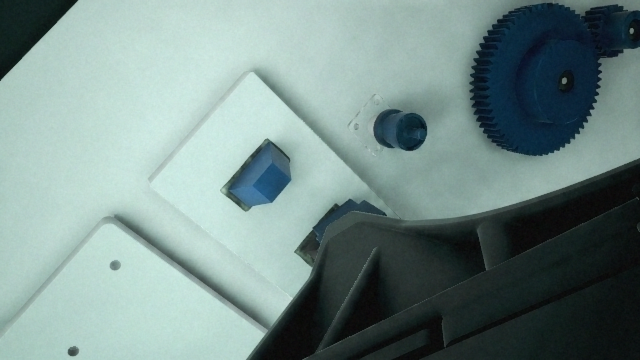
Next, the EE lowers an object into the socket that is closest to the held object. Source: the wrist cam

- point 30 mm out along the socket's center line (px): (366, 265)
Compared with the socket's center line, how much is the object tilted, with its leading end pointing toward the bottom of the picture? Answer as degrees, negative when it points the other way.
-2
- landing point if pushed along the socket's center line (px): (333, 220)
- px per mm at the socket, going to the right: 2.5
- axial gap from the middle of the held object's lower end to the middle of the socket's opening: 3.0 mm
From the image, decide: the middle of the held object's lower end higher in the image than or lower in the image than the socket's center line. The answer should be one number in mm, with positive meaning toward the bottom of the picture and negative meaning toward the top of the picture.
-6.9
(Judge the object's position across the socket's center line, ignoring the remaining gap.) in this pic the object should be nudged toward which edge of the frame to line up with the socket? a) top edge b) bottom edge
b
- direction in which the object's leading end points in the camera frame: [-0.33, -0.22, 0.92]
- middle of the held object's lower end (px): (337, 222)
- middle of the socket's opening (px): (328, 238)
